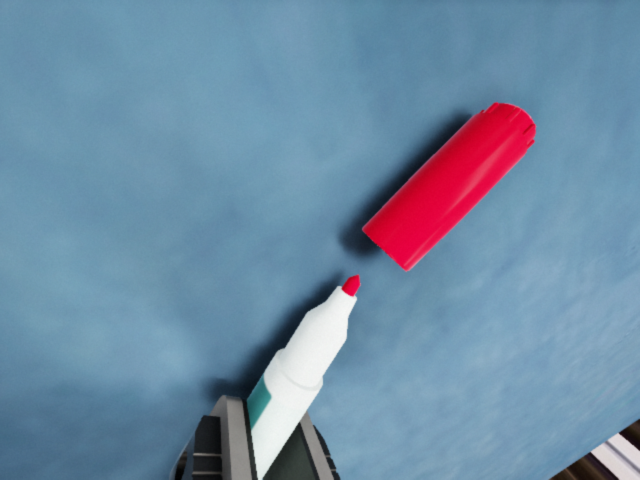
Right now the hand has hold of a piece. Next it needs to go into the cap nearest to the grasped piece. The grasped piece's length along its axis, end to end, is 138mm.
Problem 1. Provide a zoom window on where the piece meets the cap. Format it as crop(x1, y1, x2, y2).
crop(270, 210, 420, 360)
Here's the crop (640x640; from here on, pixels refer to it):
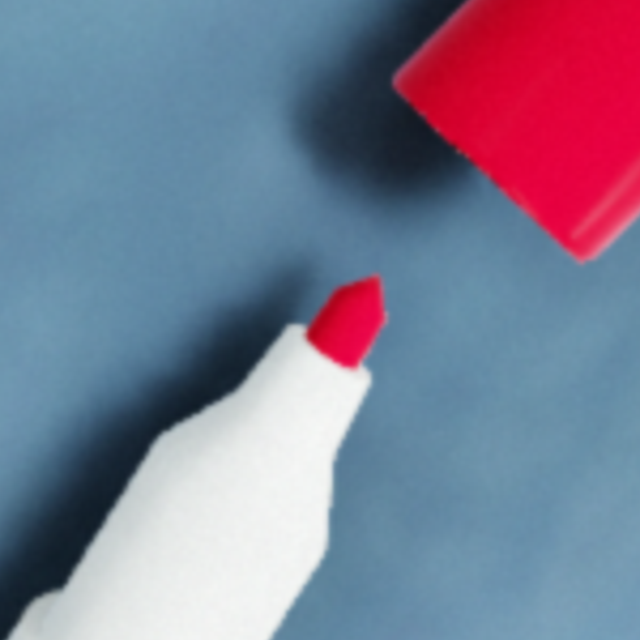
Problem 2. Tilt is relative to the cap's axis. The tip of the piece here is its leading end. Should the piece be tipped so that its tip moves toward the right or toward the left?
Its tip should move toward the right.
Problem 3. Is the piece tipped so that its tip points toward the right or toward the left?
Its tip points toward the left.
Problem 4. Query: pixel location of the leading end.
(379, 274)
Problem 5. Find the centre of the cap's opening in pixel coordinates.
(484, 172)
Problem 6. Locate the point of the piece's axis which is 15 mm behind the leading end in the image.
(266, 452)
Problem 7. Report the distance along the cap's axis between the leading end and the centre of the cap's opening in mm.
10.0 mm
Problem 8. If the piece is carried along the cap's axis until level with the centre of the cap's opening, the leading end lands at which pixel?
(482, 170)
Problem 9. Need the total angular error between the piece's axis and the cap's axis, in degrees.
12.1
